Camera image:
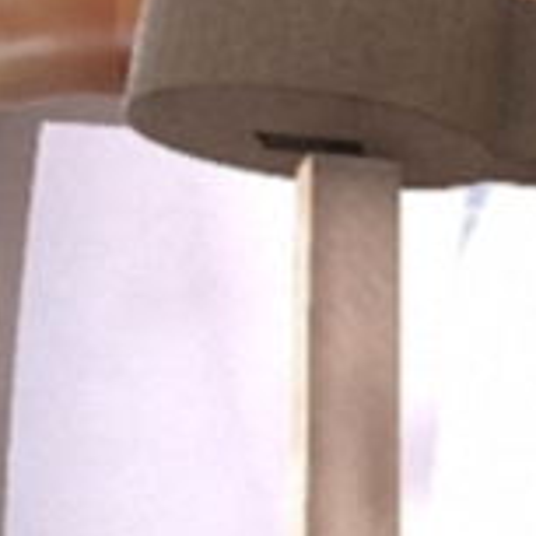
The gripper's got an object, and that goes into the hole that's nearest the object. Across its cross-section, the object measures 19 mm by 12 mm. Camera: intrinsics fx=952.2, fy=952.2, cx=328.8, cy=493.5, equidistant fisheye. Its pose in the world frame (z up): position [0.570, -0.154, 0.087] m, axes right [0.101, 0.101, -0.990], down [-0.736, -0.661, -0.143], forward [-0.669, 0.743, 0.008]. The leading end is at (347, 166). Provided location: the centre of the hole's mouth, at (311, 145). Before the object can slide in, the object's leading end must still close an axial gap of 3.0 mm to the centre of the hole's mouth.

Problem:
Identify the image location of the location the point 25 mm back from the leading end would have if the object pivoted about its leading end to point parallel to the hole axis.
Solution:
(331, 281)
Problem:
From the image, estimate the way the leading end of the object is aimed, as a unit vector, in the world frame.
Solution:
[0.72, 0.68, 0.13]
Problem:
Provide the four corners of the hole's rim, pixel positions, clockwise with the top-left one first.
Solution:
(252, 131), (362, 142), (368, 160), (265, 149)
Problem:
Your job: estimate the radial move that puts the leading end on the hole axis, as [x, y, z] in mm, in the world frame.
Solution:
[1.2, -1.7, 8.0]
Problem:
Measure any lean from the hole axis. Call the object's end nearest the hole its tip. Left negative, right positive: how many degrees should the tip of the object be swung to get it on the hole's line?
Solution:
7.1°
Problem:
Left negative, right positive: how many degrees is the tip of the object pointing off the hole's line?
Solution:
-7.1°
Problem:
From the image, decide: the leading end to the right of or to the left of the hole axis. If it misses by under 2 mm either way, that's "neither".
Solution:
right
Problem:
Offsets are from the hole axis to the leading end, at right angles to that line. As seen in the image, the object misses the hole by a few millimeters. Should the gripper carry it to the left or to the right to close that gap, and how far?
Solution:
To the left, 8.1 mm
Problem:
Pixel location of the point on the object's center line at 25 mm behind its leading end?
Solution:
(347, 279)
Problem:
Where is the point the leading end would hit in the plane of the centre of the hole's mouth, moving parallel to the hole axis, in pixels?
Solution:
(349, 153)
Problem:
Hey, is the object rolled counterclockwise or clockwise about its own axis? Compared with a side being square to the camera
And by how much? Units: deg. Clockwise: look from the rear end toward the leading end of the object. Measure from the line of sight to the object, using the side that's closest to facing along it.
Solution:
16.3 degrees clockwise
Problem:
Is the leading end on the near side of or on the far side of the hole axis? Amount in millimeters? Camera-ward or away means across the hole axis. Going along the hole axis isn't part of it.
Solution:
Can't tell exactly from this view: somewhere between 10.0 mm to the near side and 4.0 mm to the far side. I'd look again from closer, or from another side.
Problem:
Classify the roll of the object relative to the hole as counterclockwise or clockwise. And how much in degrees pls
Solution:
21.3 degrees clockwise
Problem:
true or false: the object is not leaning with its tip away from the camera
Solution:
false
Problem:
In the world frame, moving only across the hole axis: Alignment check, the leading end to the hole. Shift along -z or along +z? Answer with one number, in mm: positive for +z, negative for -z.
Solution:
+8.0
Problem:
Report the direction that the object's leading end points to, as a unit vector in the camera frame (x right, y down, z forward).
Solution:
[0.01, -1.00, 0.02]
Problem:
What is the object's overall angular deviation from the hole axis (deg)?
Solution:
11.3
